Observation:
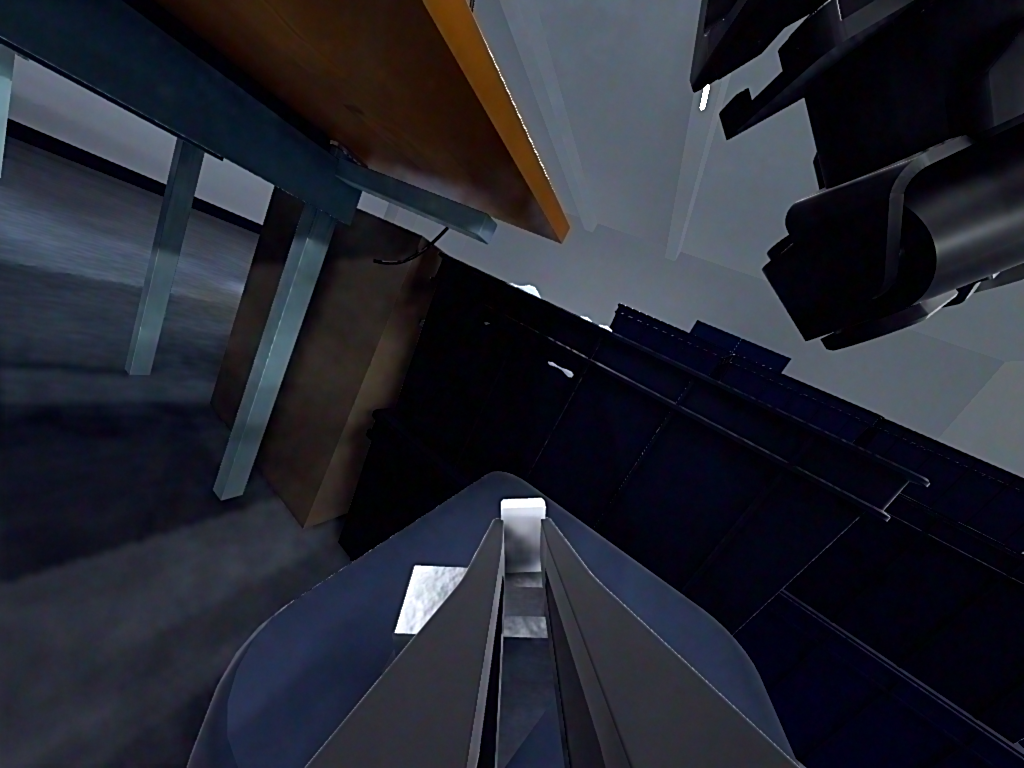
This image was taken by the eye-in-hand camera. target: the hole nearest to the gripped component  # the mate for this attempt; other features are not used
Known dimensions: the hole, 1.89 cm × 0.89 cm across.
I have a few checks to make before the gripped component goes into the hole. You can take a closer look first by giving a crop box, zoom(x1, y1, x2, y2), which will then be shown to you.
zoom(430, 480, 620, 670)
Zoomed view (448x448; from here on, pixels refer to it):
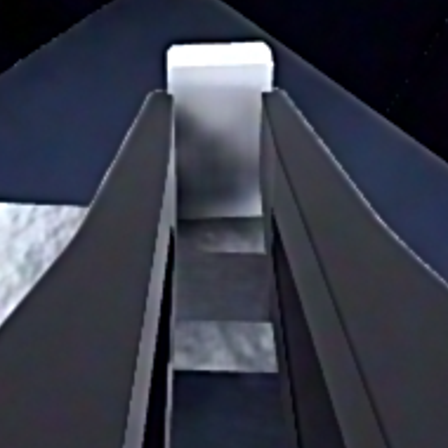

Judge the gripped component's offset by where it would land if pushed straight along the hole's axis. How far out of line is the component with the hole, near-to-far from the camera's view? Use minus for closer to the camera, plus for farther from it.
+9.6 mm

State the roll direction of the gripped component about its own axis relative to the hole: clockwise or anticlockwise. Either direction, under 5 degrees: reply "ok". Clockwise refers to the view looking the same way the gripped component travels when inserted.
ok

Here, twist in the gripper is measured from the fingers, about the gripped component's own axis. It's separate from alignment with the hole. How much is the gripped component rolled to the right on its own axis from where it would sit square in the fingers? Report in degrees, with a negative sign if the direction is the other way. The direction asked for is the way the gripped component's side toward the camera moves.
+1.1

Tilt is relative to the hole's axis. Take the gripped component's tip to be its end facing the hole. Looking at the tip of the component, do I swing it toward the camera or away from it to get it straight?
Away

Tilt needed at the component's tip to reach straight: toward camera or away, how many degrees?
Away, 3.7°
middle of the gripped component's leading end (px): (219, 204)
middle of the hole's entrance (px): (217, 284)
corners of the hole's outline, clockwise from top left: (150, 249), (281, 254), (289, 323), (147, 318)
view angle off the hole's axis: 30.2 degrees
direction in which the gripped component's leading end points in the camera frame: [0.02, 0.94, 0.34]
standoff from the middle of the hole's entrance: 2.6 mm
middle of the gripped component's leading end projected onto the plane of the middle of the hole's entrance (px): (218, 216)
